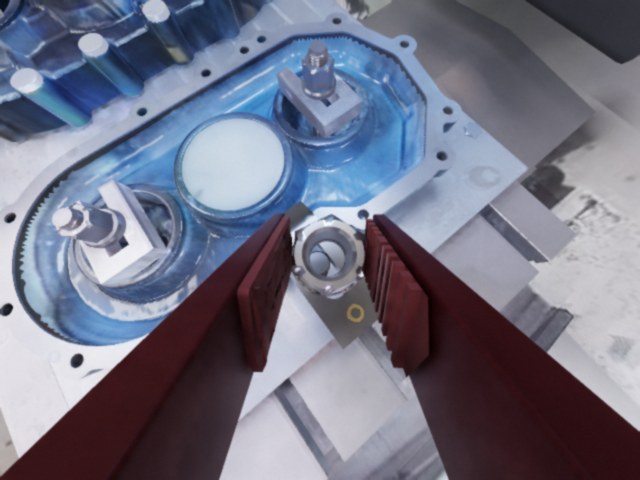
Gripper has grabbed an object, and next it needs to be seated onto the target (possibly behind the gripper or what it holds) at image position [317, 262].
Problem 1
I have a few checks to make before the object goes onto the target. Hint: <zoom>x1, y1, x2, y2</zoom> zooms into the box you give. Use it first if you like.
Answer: <zoom>260, 190, 370, 300</zoom>
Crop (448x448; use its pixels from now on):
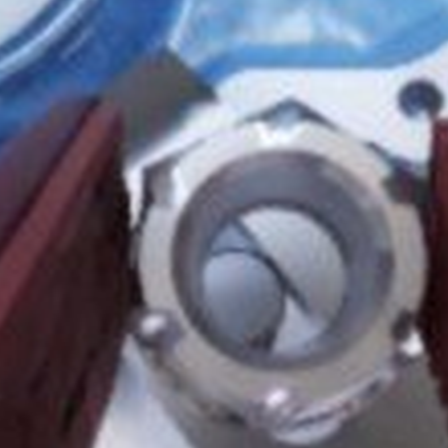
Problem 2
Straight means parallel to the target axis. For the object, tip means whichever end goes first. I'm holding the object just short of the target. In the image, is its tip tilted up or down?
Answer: Up
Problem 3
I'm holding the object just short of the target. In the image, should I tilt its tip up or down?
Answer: Down
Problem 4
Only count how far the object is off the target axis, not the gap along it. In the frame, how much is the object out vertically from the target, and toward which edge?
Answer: 1.1 mm, toward the bottom edge
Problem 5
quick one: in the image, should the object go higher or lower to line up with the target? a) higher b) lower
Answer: a
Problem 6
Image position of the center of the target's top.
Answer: [234, 296]
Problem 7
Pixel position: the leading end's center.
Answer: [273, 279]
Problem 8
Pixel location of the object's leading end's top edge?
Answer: [272, 135]
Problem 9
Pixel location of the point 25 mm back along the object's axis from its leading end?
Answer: [282, 258]
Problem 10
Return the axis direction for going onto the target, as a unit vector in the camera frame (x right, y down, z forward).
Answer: [0.01, 0.22, 0.98]
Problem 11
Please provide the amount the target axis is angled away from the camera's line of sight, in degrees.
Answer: 6 deg
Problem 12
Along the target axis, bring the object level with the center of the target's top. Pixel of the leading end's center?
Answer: [269, 304]
